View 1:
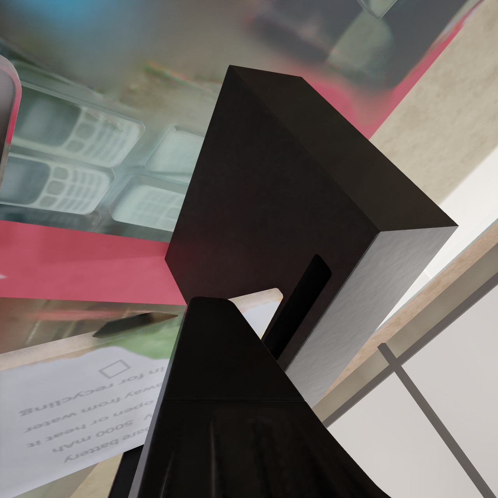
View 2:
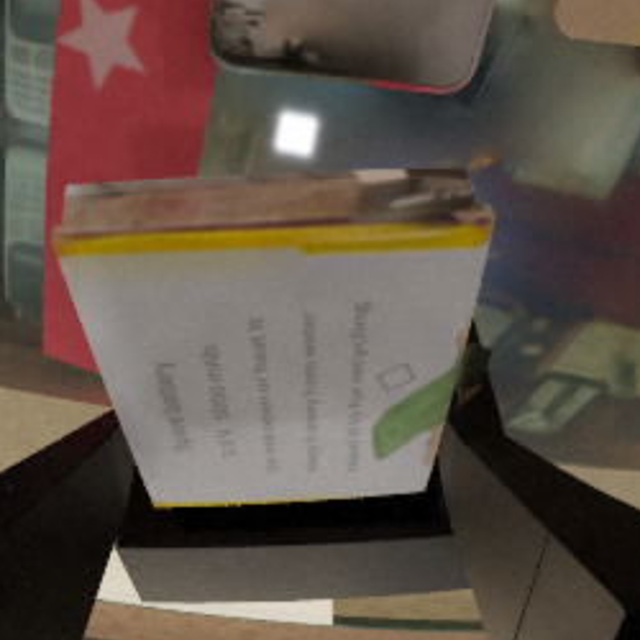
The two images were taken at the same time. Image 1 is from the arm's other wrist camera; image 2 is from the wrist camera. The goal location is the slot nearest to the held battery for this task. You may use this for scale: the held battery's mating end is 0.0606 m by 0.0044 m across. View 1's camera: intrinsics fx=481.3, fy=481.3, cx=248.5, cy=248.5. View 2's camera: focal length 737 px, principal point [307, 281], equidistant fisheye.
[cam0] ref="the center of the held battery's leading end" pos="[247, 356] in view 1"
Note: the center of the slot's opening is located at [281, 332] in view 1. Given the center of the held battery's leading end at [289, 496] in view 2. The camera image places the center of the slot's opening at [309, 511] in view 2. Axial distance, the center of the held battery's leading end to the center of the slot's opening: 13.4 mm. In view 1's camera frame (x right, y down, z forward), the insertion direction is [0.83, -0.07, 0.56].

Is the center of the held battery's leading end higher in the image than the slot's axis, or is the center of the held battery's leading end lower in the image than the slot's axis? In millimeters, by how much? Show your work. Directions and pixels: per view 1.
Leading end at [247, 356], slot at [281, 332]
Gap along the axis ≈ 13.4 mm
Pushed straight in, it lands at [281, 349]
Its miss has a component of 16.2 px down in the image
Scale that way ≈ 3.11 px/mm
Offset = 16.2 / 3.11 = 5.2 mm
Answer: 5.2 mm lower
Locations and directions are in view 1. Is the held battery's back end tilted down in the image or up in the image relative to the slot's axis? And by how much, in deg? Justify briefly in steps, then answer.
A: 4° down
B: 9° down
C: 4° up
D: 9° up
Leading end at [247, 356]
50 mm back along its center line: [89, 409]
If it were straight, that would be at [85, 394]
The difference has a component of 14.8 px down in the image
At about 4.06 px/mm, that's 14.8 / 4.06 = 3.6 mm
Its back end leans asin(3.6 / 50) = 4° that way, so its leading end points up in the image
Answer: A
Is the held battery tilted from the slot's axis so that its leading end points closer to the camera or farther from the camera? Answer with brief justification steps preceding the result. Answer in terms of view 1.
If it were straight, the held battery would be seen about 58° from end-on
It's seen about 57° from end-on
Its back end leans 58 - 57 = 1° closer to the camera, so its leading end points farther from the camera
Answer: farther
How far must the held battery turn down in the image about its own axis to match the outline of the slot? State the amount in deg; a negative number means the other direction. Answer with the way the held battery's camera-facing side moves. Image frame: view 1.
1
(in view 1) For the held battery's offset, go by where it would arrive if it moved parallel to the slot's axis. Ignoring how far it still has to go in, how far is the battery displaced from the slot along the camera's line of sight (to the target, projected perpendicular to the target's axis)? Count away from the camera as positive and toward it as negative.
+2.3 mm
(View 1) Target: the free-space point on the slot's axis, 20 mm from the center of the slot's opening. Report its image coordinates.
[229, 343]
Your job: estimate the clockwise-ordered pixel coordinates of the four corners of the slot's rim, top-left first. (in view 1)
[316, 251], [333, 272], [253, 397], [242, 377]
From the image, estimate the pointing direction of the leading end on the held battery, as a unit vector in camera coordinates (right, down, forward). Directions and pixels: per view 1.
[0.79, -0.13, 0.59]
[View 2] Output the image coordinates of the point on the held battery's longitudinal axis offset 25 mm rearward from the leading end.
[285, 439]
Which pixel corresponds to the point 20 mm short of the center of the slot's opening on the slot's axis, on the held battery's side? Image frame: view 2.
[309, 466]
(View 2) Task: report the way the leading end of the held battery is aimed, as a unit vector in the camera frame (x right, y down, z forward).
[0.01, 0.68, 0.74]
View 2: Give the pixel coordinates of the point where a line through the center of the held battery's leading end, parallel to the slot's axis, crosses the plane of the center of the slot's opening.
[290, 524]
